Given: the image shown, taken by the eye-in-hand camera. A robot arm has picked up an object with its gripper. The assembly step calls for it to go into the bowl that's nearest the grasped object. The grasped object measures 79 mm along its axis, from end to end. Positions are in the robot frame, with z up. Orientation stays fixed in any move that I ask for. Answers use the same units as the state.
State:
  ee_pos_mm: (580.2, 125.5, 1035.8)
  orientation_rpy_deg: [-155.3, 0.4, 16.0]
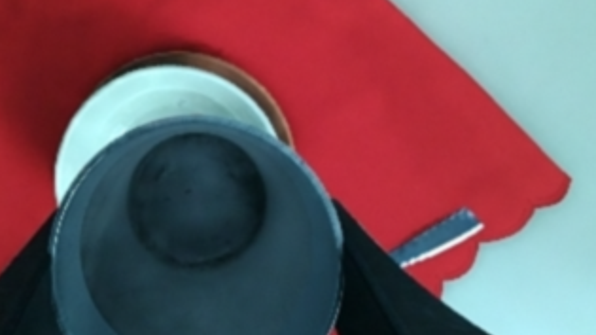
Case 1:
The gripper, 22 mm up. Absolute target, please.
(580.2, 125.5, 1057.8)
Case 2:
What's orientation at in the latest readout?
[-155.3, 0.4, 16.0]
